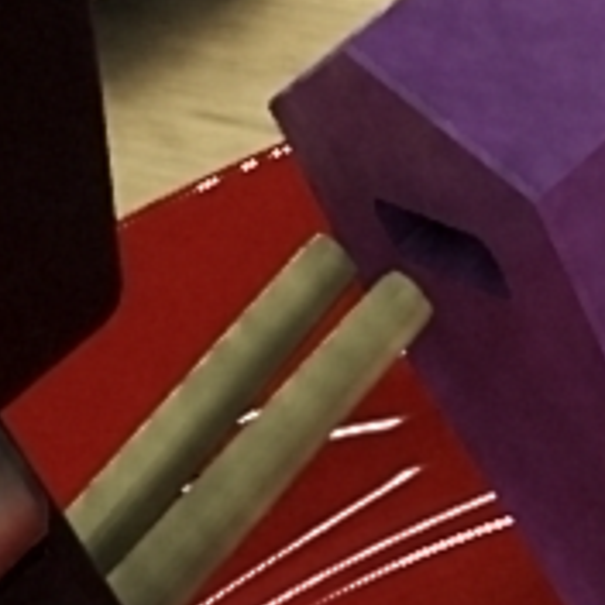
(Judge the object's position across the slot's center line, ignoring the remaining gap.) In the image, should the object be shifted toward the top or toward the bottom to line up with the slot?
Toward the bottom
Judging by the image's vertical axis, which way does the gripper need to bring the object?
Down
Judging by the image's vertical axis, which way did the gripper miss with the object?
Up
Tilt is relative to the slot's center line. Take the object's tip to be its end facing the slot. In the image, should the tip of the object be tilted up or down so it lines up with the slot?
down
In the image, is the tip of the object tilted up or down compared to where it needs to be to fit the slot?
up
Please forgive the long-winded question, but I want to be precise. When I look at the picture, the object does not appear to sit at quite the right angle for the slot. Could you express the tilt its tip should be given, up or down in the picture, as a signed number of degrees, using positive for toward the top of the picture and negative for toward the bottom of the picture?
-8°
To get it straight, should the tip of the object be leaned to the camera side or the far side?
Lean it 6° to the far side.
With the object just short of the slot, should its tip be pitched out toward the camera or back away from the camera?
Back away from the camera
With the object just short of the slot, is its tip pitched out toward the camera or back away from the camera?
Out toward the camera
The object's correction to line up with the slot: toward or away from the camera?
Toward
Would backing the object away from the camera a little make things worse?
Yes
